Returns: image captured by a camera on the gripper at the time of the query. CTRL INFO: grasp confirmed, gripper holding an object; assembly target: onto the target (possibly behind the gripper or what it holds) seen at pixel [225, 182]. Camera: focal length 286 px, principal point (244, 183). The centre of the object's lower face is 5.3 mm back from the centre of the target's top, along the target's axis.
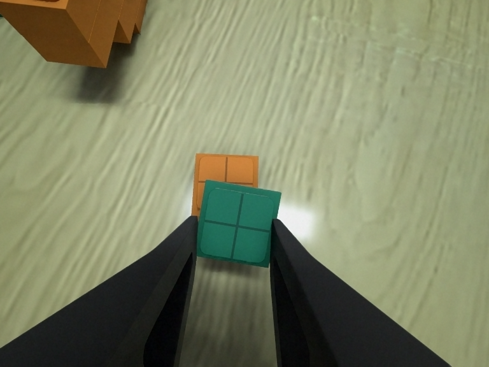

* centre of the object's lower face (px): (237, 220)
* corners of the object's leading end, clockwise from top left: (208, 179), (278, 191), (266, 261), (196, 250)
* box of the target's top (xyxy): [195, 154, 254, 211]
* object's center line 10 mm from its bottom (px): (237, 224)
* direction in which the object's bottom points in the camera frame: [-0.02, -0.02, 1.00]
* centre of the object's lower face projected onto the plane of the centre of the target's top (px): (237, 222)
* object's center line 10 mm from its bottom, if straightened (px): (237, 217)
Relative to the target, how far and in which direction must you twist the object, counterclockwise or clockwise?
Twist it 7° counterclockwise.
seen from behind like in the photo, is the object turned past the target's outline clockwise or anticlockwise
clockwise
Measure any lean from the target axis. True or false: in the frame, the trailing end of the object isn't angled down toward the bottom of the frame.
False
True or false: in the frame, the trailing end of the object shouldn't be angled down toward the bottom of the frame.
True
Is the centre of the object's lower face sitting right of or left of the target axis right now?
right
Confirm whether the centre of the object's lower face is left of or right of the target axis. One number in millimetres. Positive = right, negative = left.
6
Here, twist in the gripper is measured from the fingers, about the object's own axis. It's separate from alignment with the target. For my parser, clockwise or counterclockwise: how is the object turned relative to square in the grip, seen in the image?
clockwise
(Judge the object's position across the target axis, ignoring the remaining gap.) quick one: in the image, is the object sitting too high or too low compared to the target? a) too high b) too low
b
